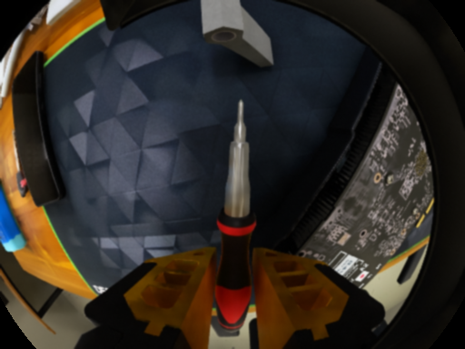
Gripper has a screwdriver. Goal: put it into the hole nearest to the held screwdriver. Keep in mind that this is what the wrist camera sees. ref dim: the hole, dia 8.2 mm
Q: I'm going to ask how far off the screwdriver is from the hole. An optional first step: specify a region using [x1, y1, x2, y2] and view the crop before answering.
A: [120, 10, 310, 200]
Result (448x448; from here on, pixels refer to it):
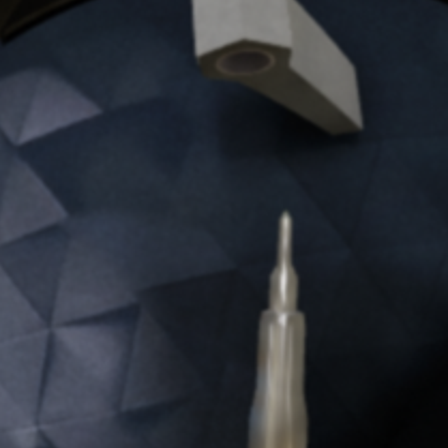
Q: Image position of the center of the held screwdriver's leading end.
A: [285, 210]
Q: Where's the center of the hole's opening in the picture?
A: [245, 62]
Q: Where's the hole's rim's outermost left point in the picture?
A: [219, 65]
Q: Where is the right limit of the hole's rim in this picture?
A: [271, 60]
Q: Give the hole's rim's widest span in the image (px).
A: 52 px
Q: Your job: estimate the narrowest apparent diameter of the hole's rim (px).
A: 22 px
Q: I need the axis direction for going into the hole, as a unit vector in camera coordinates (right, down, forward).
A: [-0.09, -0.95, -0.28]
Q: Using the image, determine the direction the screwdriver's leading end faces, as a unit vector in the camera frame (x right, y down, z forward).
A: [0.03, -0.96, -0.27]
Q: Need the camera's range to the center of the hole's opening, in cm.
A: 7.4 cm
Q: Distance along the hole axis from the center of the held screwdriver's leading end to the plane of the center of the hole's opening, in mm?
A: 25.9 mm
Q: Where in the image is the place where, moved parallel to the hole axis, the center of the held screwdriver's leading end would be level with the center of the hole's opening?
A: [269, 55]
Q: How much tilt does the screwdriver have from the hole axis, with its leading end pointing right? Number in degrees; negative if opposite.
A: 6.9
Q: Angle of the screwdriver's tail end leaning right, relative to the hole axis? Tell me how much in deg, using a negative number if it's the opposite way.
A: -6.9
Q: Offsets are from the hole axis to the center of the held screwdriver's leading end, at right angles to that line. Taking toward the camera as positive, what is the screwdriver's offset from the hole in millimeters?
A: 1.9 mm
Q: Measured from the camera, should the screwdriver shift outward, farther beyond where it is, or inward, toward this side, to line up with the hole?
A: Outward
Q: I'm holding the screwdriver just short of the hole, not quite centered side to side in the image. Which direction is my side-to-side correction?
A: Leftward.
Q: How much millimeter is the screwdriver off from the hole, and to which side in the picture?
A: 3.9 mm to the right
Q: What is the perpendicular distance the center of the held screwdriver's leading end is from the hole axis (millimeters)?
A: 4.3 mm
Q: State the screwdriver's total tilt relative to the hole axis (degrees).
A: 7.0°
